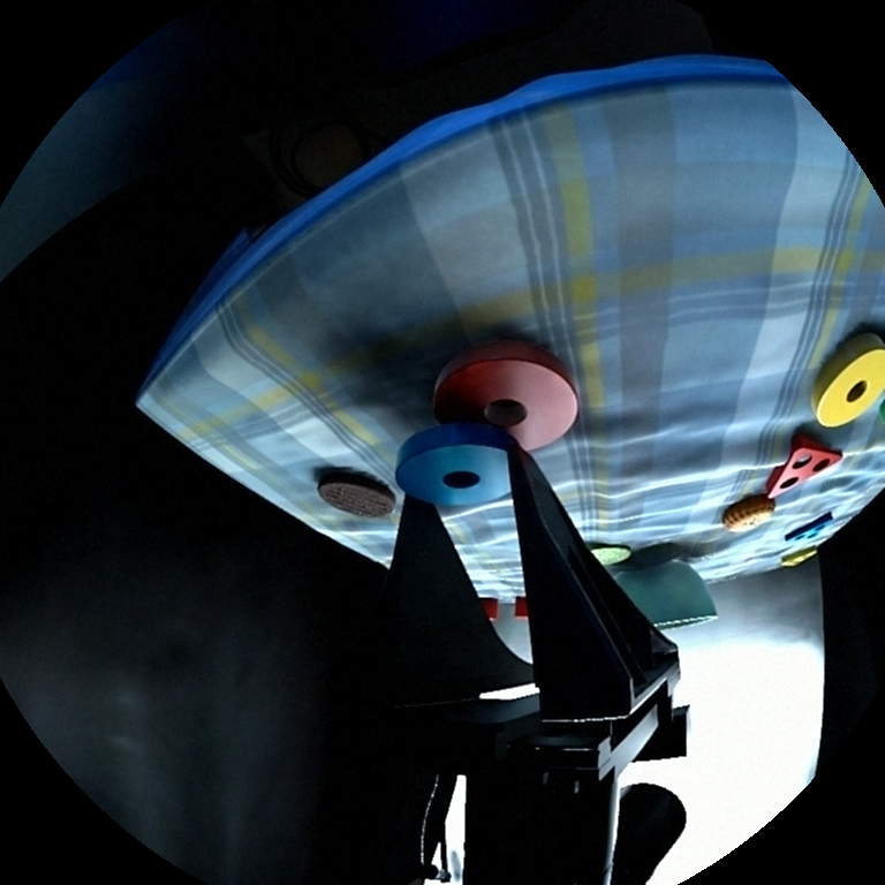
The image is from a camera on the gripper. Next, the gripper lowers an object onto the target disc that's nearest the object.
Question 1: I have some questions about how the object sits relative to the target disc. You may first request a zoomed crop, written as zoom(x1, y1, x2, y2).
zoom(360, 220, 750, 610)
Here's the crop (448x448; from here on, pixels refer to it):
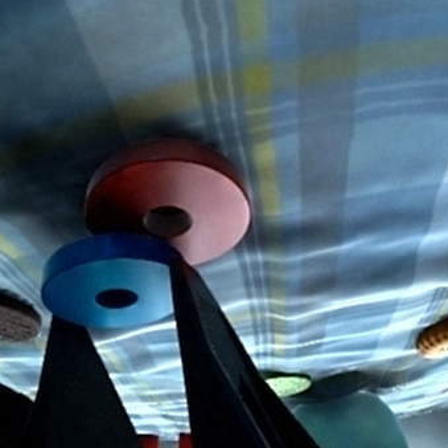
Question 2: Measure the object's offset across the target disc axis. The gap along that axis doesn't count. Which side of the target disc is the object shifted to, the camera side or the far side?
The far side, 22 mm.
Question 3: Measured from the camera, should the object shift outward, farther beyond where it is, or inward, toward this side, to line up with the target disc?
Inward
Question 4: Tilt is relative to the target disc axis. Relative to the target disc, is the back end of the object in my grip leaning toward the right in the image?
Yes
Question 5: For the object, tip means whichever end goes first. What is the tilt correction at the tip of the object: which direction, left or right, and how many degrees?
Right, 8°
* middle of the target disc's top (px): (167, 222)
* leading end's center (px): (114, 275)
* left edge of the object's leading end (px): (42, 278)
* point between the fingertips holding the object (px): (122, 292)
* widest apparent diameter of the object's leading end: 145 px
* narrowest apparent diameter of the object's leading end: 76 px
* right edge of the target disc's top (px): (249, 228)
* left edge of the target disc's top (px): (83, 217)
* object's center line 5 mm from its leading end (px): (115, 289)
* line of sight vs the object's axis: 59 deg
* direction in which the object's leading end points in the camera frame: [-0.02, -0.83, 0.55]
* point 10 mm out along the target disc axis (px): (167, 253)
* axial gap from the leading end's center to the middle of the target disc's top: 4 mm
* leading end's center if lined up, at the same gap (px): (167, 234)
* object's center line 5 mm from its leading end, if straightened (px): (113, 289)
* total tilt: 8 deg
